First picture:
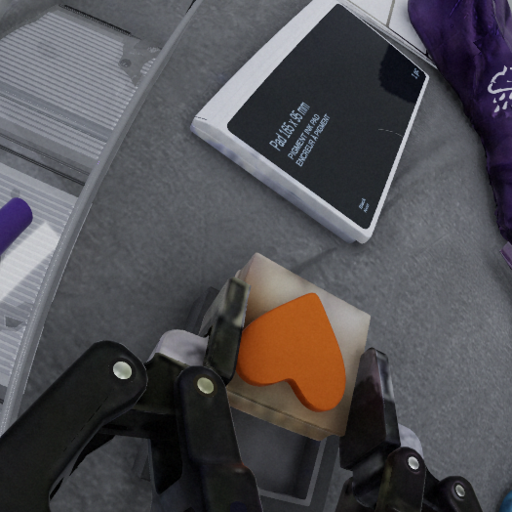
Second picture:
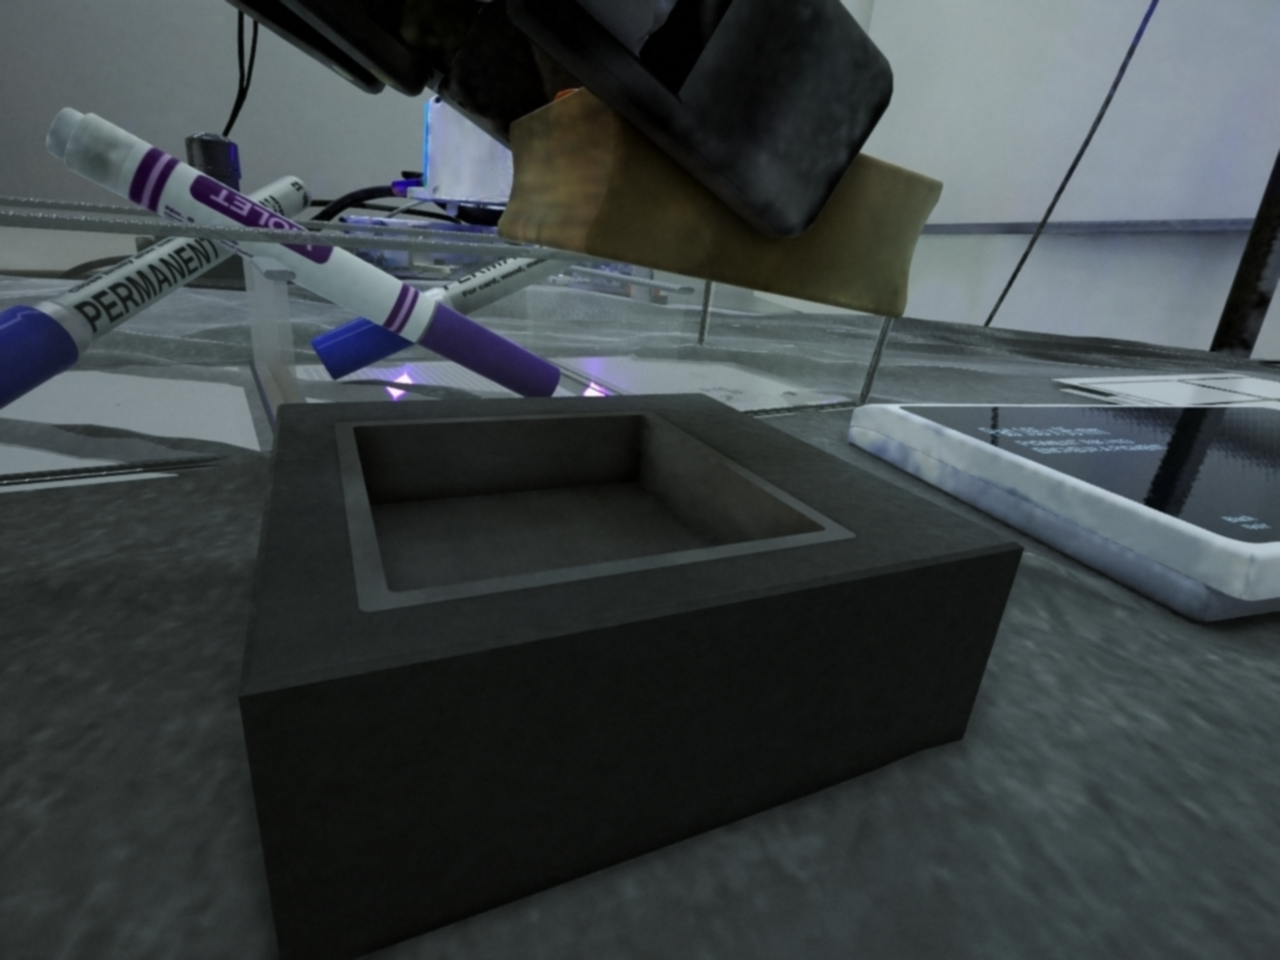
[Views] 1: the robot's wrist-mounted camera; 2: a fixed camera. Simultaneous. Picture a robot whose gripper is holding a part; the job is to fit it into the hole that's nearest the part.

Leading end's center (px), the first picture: (275, 357)
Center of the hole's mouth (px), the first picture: (265, 429)
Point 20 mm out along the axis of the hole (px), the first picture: (286, 430)
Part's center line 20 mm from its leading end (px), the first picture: (303, 342)
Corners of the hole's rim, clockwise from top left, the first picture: (226, 350), (332, 393), (305, 500), (188, 466)
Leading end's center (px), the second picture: (678, 274)
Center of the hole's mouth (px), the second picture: (561, 471)
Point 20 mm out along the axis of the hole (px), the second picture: (568, 324)
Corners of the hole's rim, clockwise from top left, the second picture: (352, 426), (643, 414), (828, 530), (388, 593)
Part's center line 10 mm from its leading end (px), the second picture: (691, 207)
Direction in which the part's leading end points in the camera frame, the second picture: [-0.19, 0.93, 0.30]
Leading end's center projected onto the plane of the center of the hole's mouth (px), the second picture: (662, 432)
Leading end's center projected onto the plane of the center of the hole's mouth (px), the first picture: (249, 364)
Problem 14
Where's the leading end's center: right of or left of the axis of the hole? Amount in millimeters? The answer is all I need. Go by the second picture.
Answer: Right, 14.9 mm
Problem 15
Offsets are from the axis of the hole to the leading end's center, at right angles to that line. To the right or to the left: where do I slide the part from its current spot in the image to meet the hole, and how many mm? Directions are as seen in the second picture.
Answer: To the left, 14.9 mm
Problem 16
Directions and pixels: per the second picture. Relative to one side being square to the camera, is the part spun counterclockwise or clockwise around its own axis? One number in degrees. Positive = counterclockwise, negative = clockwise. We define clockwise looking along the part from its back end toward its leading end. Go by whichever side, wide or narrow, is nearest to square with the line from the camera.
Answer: 26
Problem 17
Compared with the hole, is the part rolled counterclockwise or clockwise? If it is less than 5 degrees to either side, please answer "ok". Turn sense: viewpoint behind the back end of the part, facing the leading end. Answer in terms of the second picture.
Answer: ok
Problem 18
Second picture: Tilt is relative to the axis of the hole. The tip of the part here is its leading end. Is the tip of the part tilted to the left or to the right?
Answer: The tip is tilted to the left.
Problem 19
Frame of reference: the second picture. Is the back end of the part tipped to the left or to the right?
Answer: right
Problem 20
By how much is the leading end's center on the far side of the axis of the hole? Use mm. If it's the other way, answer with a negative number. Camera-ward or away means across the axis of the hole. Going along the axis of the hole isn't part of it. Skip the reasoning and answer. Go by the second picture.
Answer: 23.2
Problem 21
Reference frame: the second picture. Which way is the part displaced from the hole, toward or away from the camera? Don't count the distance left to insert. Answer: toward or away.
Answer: away
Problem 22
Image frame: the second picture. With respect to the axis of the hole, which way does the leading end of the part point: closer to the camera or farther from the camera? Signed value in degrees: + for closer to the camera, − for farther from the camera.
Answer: 3
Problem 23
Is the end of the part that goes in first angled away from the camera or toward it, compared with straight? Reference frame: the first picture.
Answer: toward
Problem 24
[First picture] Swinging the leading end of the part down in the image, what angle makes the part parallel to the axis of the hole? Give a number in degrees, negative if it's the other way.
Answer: -6
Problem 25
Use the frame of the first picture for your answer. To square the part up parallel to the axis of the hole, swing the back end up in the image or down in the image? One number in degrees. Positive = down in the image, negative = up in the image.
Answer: 6
